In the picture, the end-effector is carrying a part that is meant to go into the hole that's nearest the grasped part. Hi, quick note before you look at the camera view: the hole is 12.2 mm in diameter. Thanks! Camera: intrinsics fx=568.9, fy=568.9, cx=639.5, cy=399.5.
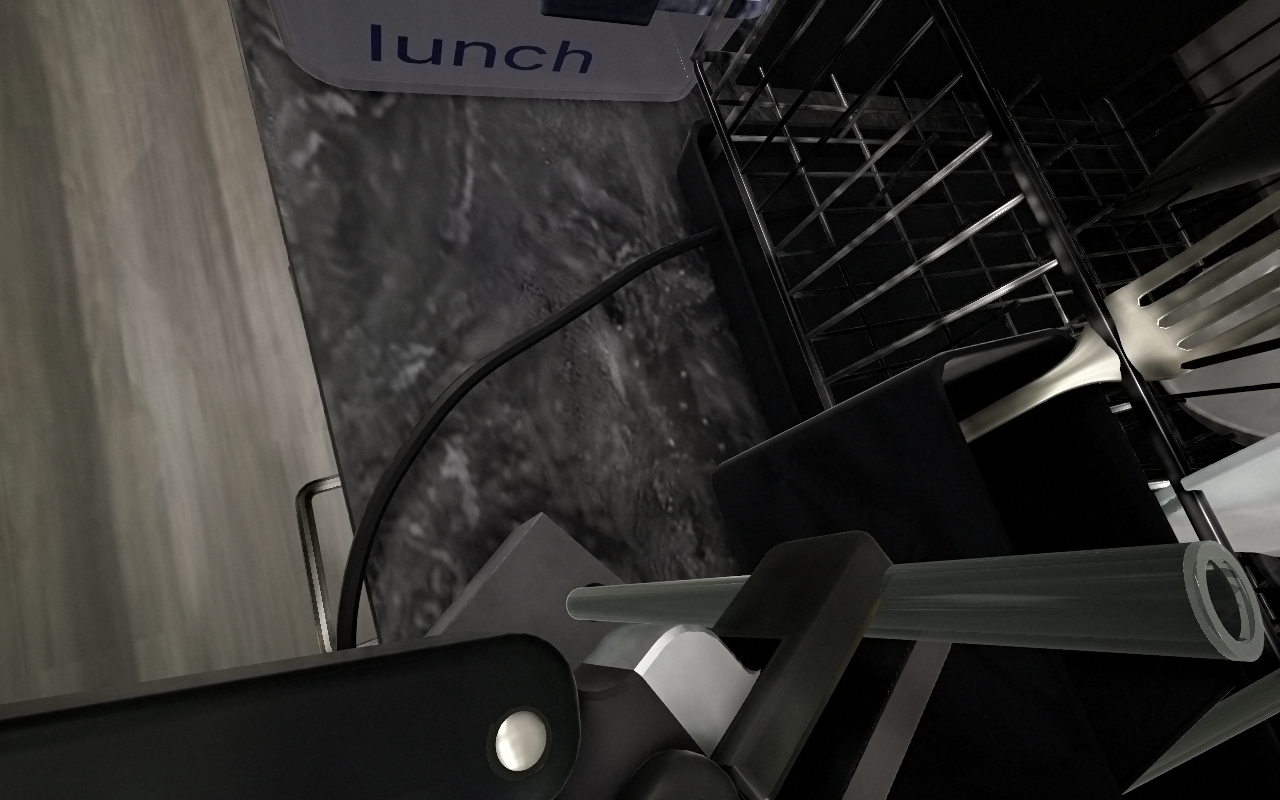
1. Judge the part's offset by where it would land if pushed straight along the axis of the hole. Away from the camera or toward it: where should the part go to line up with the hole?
Away from it

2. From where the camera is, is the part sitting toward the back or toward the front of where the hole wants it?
front

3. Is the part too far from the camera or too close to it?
Too close to the camera, by 5.6 mm.

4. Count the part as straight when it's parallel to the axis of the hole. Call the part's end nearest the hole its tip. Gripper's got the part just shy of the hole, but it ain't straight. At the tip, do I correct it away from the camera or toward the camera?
Away
